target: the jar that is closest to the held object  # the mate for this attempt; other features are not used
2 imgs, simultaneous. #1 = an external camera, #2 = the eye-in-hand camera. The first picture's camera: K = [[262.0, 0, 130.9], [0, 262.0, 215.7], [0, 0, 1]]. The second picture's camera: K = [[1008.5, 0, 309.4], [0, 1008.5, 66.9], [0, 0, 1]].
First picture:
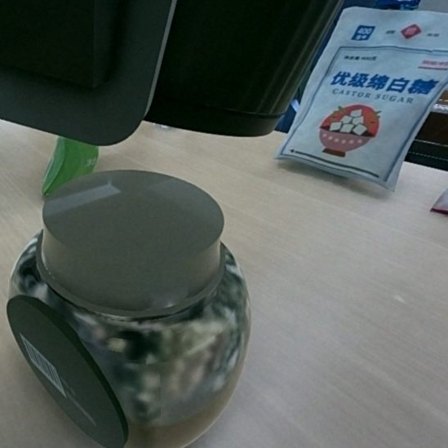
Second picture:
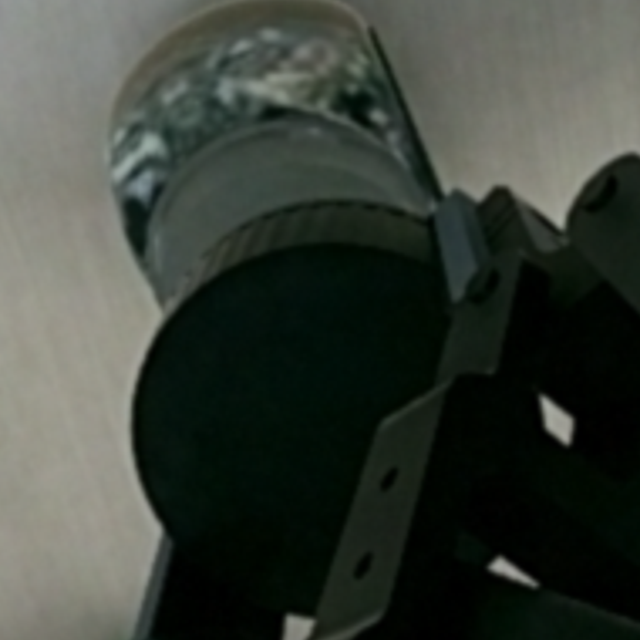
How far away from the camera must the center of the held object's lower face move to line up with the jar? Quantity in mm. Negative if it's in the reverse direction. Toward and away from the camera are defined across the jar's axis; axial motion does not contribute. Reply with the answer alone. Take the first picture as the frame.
6.0
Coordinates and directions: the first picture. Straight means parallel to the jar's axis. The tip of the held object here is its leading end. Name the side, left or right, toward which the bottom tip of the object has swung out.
left
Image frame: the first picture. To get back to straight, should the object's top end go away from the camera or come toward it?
Away
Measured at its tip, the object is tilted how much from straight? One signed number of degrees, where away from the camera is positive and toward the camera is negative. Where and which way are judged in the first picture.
+2°
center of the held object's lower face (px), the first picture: (130, 78)
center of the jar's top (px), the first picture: (133, 204)
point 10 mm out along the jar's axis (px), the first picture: (135, 174)
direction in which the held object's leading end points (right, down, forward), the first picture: [-0.24, 0.79, 0.56]
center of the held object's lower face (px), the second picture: (341, 376)
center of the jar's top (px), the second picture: (295, 287)
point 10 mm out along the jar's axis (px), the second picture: (299, 314)
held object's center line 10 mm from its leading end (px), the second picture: (339, 407)
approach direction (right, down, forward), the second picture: [-0.09, -0.32, 0.94]
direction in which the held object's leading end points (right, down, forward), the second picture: [0.07, -0.19, 0.98]
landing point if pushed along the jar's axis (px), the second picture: (320, 268)
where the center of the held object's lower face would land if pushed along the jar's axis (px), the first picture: (125, 214)
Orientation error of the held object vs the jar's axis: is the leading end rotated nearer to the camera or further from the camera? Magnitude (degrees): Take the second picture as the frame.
9° further
